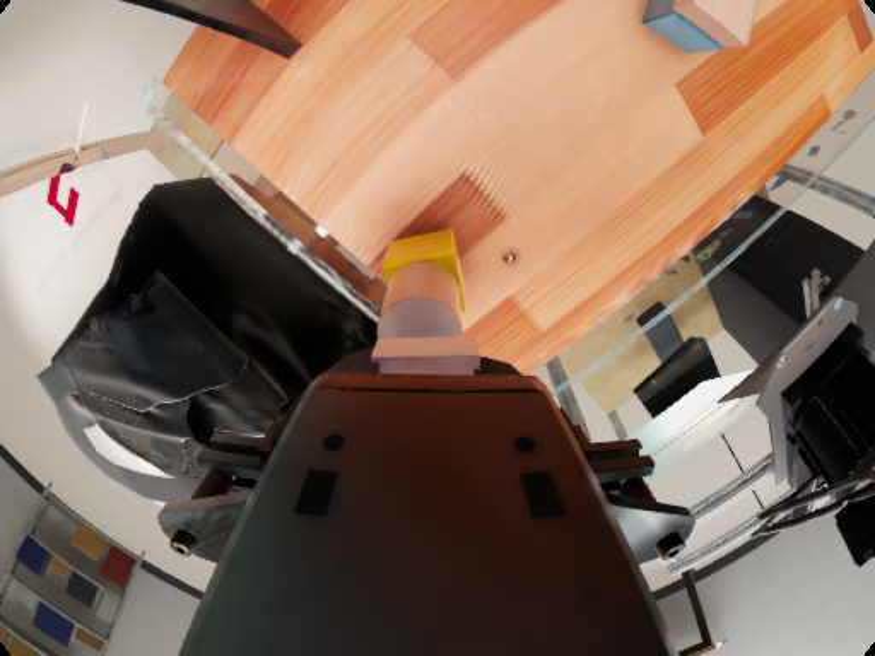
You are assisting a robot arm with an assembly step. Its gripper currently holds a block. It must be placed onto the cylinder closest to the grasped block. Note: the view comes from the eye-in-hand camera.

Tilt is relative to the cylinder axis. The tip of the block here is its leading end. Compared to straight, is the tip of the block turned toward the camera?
No

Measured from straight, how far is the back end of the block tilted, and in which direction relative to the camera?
13°, toward the camera

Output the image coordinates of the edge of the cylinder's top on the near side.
(421,296)

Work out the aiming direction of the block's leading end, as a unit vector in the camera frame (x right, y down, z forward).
[-0.01, -0.33, 0.94]

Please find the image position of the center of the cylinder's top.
(419,335)

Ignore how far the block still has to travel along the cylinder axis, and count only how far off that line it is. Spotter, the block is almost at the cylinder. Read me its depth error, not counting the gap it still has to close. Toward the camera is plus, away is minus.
-8 mm

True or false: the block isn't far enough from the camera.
False

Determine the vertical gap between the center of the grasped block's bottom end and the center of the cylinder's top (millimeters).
14

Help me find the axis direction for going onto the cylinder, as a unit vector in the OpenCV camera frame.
[0.01, -0.53, 0.85]

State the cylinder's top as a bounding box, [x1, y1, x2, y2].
[376, 297, 462, 369]

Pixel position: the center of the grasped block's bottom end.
(427,379)

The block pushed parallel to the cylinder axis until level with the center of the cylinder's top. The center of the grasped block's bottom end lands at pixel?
(428,354)

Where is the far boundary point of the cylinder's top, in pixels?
(417,369)

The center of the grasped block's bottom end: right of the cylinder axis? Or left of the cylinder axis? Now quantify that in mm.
4 mm right

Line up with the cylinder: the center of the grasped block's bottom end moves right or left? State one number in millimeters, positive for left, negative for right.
4
